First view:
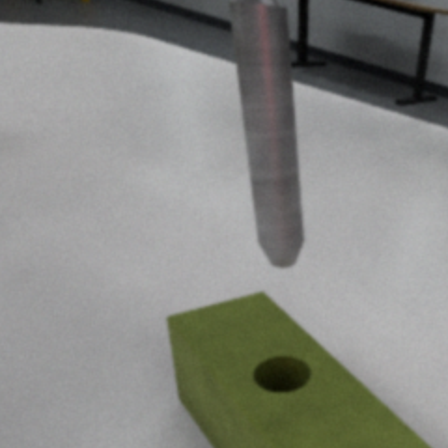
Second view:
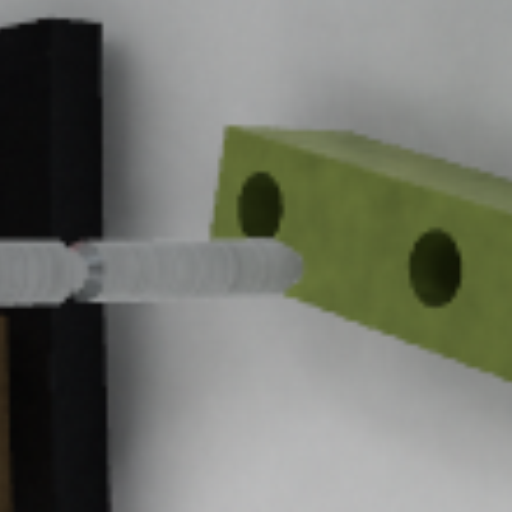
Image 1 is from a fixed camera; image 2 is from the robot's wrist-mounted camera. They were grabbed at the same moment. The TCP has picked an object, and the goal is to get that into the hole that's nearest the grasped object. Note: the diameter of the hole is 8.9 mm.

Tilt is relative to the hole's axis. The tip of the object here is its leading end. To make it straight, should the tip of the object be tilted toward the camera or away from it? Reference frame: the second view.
The tip should be tilted 8.6° toward the camera.
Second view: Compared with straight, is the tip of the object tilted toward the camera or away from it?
The tip is tilted 8.6° away from the camera.
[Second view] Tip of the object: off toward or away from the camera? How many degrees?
Away, 8.6°
